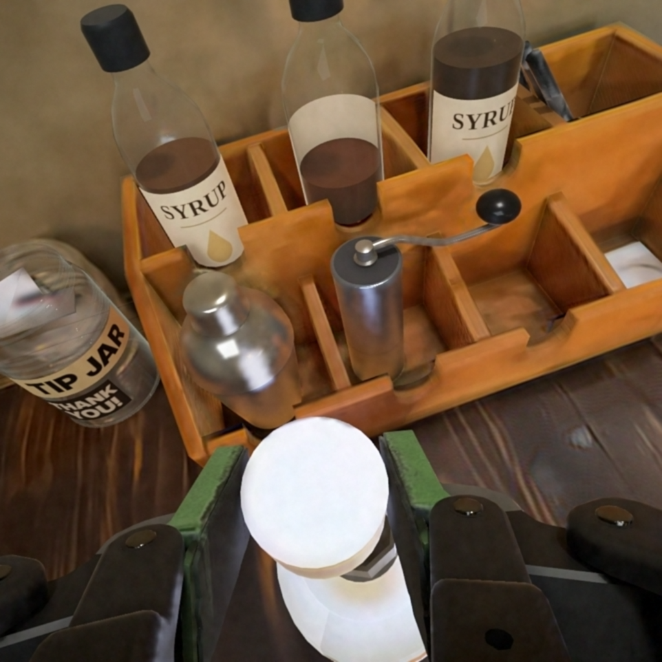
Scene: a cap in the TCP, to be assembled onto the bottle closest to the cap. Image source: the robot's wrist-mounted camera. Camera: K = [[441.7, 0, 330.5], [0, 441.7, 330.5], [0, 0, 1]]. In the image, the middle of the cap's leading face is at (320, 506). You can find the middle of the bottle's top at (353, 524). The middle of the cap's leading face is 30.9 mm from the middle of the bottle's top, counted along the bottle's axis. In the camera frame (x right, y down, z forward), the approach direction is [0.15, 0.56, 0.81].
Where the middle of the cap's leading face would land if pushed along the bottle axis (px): (337, 530)
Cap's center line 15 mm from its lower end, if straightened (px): (310, 490)
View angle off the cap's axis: 14.7 deg
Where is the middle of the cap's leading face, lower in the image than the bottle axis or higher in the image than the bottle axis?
Lower
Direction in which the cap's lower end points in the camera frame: [0.06, 0.58, 0.81]
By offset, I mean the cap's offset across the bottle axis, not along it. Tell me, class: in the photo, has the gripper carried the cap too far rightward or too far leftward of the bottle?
It has carried it too far leftward.
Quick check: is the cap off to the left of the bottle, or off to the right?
It's off to the left.
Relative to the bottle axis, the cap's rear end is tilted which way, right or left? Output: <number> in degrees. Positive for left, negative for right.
-4.8
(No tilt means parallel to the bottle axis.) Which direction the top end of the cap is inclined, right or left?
It is inclined to the right.
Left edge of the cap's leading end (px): (257, 507)
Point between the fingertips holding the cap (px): (317, 480)
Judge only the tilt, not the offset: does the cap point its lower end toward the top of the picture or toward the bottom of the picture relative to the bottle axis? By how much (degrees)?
0.7 deg down
